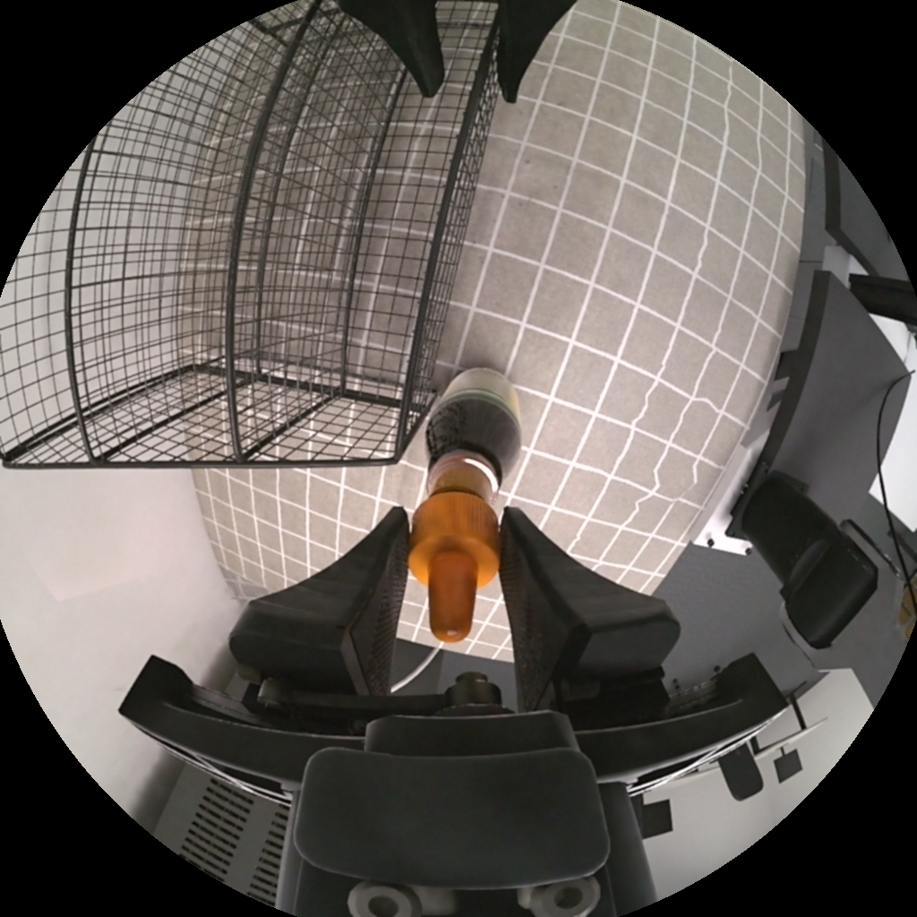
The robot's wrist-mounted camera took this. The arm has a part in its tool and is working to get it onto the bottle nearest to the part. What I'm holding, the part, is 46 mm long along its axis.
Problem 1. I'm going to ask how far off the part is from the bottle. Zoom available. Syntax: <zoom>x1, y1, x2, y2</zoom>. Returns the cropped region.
<zoom>360, 470, 570, 680</zoom>
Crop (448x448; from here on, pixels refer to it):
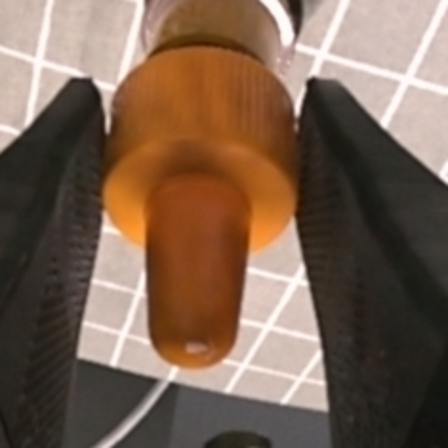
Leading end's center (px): [202, 120]
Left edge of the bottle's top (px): [137, 77]
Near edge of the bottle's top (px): [218, 34]
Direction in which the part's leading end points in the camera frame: [0.03, -0.51, 0.86]
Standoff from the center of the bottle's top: 8 mm
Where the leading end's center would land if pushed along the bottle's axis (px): [208, 92]
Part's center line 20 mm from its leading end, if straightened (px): [184, 202]
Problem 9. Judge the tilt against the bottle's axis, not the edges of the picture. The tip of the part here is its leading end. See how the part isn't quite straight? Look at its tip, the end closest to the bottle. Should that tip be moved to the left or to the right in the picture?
Right
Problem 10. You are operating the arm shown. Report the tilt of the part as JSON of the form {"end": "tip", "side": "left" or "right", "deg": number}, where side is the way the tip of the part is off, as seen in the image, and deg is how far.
{"end": "tip", "side": "left", "deg": 6}
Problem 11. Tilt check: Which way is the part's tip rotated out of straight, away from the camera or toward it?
The tip is rotated 3° toward the camera.
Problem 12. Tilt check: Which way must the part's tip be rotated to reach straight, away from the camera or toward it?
The tip must be rotated 3° away from the camera.
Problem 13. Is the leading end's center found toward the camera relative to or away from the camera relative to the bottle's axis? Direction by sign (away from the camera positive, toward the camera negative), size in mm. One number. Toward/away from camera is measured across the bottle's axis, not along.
0
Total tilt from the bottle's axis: 7°
